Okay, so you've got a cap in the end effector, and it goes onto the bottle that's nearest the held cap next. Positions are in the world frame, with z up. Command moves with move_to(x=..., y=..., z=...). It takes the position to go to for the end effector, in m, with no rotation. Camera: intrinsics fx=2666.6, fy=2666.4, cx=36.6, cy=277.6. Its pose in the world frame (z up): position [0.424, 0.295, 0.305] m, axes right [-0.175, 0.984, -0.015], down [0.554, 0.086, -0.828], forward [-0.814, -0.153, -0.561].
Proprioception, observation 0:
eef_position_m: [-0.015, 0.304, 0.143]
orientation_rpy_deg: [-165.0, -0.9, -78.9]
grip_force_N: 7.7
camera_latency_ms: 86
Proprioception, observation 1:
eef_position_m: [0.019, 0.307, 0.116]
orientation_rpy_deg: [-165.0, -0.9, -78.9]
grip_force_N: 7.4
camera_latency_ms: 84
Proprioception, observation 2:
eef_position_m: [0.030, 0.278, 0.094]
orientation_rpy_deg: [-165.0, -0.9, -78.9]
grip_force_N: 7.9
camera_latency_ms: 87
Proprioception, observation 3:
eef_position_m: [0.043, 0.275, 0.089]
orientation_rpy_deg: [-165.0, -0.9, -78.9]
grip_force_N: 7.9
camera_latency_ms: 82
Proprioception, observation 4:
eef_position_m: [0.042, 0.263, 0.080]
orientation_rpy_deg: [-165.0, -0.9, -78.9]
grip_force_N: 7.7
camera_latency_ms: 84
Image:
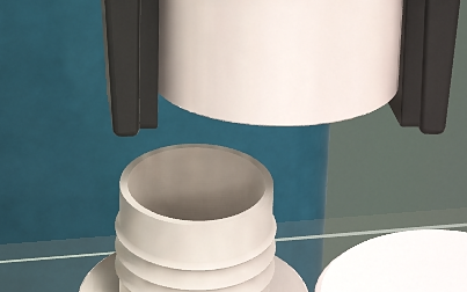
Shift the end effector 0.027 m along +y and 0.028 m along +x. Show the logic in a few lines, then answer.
Now at [0.042, 0.263, 0.080]
Move by [0.028, 0.027, 0.000]
x: 0.042 + 0.028 = 0.070
y: 0.263 + 0.027 = 0.290
z: 0.080 + 0.000 = 0.080
So: move_to(x=0.070, y=0.290, z=0.080)

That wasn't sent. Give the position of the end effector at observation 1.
[0.019, 0.307, 0.116]

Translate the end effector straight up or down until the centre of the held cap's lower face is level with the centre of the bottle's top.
move_to(x=0.042, y=0.263, z=0.059)

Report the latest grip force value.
7.7 N
